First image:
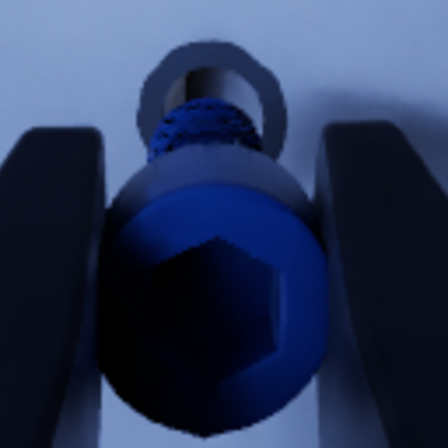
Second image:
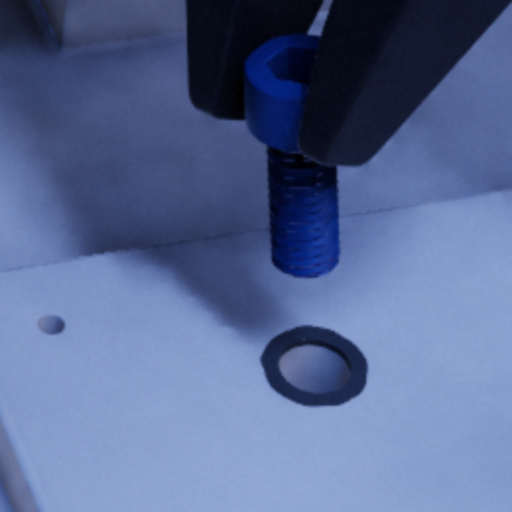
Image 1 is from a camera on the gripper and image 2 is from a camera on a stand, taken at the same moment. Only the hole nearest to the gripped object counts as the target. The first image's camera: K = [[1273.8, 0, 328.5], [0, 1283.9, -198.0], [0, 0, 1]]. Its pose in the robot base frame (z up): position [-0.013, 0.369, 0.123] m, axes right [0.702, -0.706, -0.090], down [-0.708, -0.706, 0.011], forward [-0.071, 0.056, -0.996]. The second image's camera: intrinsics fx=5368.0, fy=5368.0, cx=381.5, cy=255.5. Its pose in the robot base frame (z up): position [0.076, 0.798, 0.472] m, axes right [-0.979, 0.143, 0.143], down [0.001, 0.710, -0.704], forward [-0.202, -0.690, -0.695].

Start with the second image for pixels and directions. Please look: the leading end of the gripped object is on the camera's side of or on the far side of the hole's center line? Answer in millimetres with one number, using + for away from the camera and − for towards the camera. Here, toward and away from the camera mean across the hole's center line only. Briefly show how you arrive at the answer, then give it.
The second image: leading end at (305, 259), hole at (315, 366)
The first image: leading end at (205, 152), hole at (212, 118)
Let g be the gap along the axis, d the offset away from the second image's camera, and s the offset to the right in the second image
s ≈ -3.5 mm
In the second image it looks 12.1 mm out along the axis: 0.7 g + 0.71 d = 12.1
In the first image it looks 1.0 mm across the axis (right is positive): 0.91 d - 0.42 s = 1.0
Solving: g = 17.8 mm, d = -0.5 mm
So: -0.5

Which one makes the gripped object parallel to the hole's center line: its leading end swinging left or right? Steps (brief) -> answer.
Leading end at (305, 259)
20 mm back along its center line: (300, 122)
If it were straight, that would be at (328, 136)
The difference has a component of 30.4 px left
At about 8.71 px/mm, that's 30.4 / 8.71 = 3.5 mm
Its back end leans asin(3.5 / 20) = 10° that way, so its leading end points right
So: left

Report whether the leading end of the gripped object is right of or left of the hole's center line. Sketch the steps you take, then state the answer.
Leading end at (305, 259), hole at (315, 366)
Gap along the axis ≈ 17.8 mm
Pushed straight in, it lands at (285, 364)
Its miss has a component of 29.3 px left
Scale that way ≈ 8.36 px/mm
Offset = 29.3 / 8.36 = 3.5 mm
So: left

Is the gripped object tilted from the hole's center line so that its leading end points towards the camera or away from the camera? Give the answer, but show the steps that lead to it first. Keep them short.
If it were straight, the gripped object would be seen about 46° from end-on
It's seen about 52° from end-on
Its back end leans 52 - 46 = 6° away from the camera, so its leading end points towards the camera
So: towards

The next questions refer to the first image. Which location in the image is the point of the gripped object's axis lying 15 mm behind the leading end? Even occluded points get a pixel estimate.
(208, 222)

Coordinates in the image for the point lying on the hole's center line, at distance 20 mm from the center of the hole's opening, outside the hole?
(160, 191)

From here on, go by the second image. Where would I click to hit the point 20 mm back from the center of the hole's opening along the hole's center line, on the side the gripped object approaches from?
(338, 248)

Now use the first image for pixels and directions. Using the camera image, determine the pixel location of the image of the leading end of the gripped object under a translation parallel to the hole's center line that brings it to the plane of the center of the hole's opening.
(244, 93)
